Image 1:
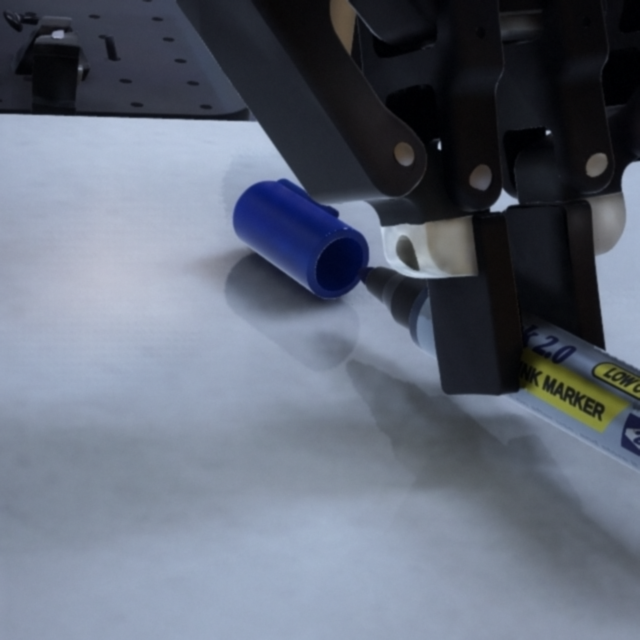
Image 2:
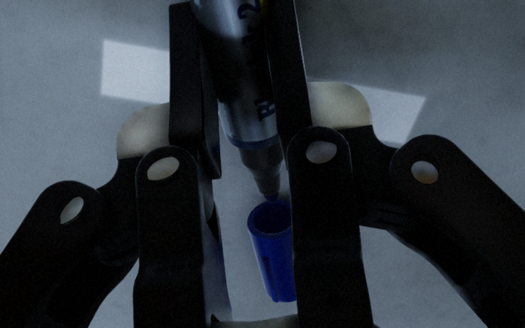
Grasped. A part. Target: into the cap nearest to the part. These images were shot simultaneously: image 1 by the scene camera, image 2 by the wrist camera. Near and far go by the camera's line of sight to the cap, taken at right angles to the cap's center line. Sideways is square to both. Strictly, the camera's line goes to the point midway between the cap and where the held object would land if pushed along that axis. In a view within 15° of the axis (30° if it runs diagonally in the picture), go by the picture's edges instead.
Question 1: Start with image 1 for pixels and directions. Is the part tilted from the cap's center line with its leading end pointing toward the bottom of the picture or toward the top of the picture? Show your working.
Leading end at (360, 271)
50 mm back along its center line: (495, 343)
If it were straight, that would be at (495, 360)
The difference has a component of 14.3 px toward the top of the picture
At about 4.69 px/mm, that's 14.3 / 4.69 = 3.0 mm
Its tail end leans asin(3.0 / 50) = 3° that way, so its leading end points toward the bottom of the picture
Answer: down

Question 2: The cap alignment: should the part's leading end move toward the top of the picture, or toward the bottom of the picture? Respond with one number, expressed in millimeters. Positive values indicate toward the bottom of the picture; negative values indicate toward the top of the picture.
+1.3

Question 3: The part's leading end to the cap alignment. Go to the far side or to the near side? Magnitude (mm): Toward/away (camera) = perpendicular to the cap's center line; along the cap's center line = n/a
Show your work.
Image 1: leading end at (360, 271), cap at (339, 264)
Image 2: leading end at (272, 202), cap at (273, 218)
Let g be the gap along the axis, d the offset away from image 1's camera, and s the offset downward in image 1
s ≈ -1.3 mm
In image 1 it looks 4.8 mm out along the axis: 0.69 g + 0.73 d = 4.8
In image 2 it looks 0.7 mm across the axis (right is positive): -0.76 d + 0.65 s = 0.7
Solving: g = 9.1 mm, d = -2.0 mm
Answer: 2.0 mm to the far side

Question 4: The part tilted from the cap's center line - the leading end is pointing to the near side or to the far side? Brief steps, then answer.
Leading end at (360, 271)
50 mm back along its center line: (495, 343)
If it were straight, that would be at (495, 360)
The difference has a component of 9.2 px to the near side
At about 3.16 px/mm, that's 9.2 / 3.16 = 2.9 mm
Its tail end leans asin(2.9 / 50) = 3° that way, so its leading end points to the far side
Answer: far side
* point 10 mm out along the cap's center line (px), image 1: (364, 280)
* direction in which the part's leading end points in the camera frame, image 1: [-0.56, -0.32, 0.76]
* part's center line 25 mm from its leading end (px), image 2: (260, 143)
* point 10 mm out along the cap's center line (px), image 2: (269, 195)
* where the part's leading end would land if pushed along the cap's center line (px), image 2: (277, 222)
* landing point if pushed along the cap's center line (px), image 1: (337, 256)

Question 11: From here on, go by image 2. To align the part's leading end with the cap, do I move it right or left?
left

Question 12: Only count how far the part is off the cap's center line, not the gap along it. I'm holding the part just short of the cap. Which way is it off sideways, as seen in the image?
Right.
